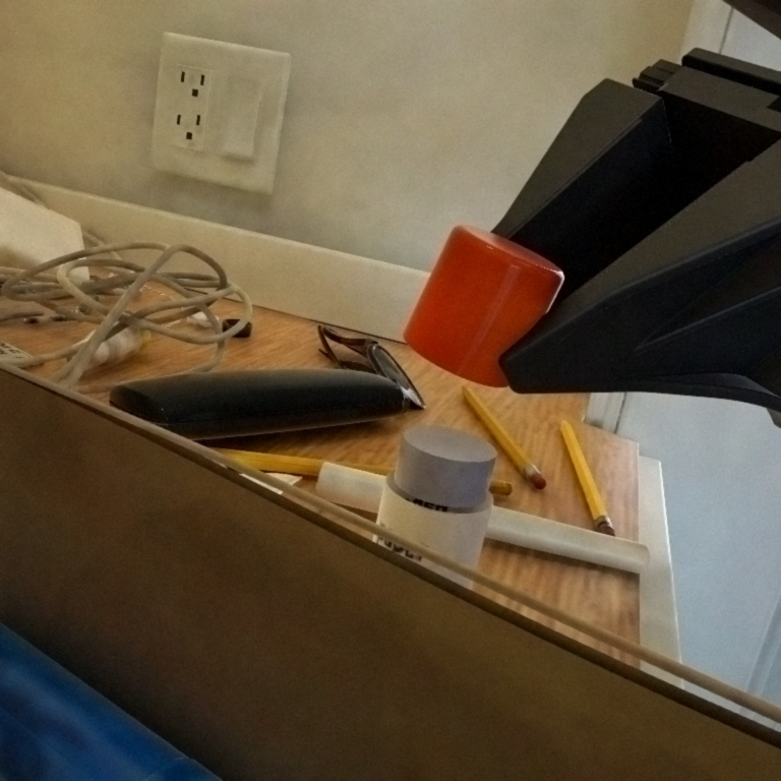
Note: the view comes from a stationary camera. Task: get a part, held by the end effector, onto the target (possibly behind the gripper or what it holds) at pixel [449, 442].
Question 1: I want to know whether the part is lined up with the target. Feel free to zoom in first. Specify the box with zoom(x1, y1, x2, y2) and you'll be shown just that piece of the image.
zoom(260, 130, 650, 520)
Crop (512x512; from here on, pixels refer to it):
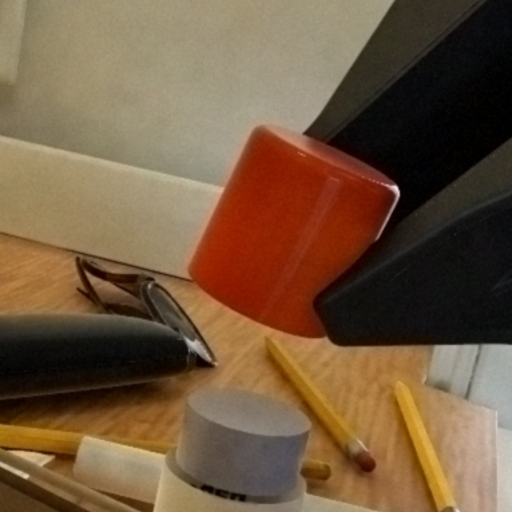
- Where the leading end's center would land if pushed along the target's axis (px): (236, 401)

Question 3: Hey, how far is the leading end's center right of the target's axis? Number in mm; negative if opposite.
-2.6

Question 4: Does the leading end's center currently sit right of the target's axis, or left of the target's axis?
Left
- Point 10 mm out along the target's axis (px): (261, 356)
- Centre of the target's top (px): (249, 410)

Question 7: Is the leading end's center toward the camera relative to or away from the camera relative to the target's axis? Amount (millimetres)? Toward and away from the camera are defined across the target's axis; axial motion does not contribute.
Away, 3.6 mm

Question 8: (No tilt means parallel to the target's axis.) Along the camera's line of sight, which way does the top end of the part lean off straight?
Toward the camera
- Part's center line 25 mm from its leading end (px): (321, 167)
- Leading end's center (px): (258, 300)
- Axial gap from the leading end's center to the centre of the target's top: 18.7 mm
